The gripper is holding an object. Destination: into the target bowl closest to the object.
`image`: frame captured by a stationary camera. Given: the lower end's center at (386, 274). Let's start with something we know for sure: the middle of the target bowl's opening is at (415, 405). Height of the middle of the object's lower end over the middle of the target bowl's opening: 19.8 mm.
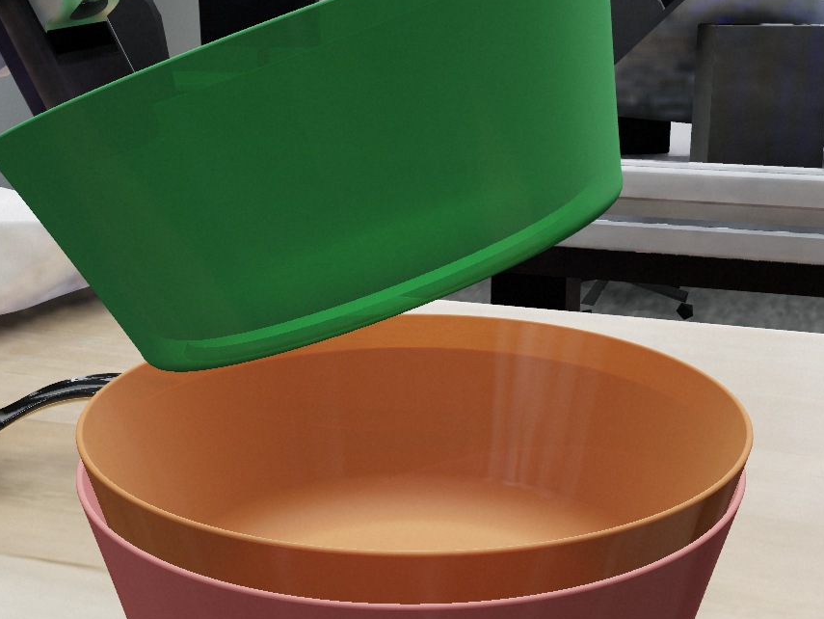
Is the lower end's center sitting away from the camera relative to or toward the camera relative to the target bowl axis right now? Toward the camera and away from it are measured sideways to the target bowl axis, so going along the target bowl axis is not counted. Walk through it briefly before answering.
Lower end at (386, 274), target bowl at (415, 405)
Gap along the axis ≈ 19.8 mm
Pushed straight in, it lands at (386, 371)
Its miss has a component of 34.6 px away from the camera
Scale that way ≈ 1.73 px/mm
Offset = 34.6 / 1.73 = 20.0 mm
Final answer: away

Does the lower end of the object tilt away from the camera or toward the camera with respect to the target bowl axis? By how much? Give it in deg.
toward, 4°

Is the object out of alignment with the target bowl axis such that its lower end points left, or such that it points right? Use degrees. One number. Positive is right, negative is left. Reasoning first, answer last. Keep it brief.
Lower end at (386, 274)
30 mm back along its center line: (331, 128)
If it were straight, that would be at (385, 119)
The difference has a component of 54.2 px left
At about 5.3 px/mm, that's 54.2 / 5.3 = 10.2 mm
Its upper end leans asin(10.2 / 30) = 20° that way, so its lower end points right
Final answer: 20

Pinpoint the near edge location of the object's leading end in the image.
(375, 328)

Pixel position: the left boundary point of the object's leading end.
(157, 356)

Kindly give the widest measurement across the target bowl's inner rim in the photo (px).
657 px

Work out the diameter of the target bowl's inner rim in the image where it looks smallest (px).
236 px

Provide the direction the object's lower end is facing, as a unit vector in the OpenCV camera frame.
[0.34, 0.92, 0.19]

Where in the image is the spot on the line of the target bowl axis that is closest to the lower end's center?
(415, 301)
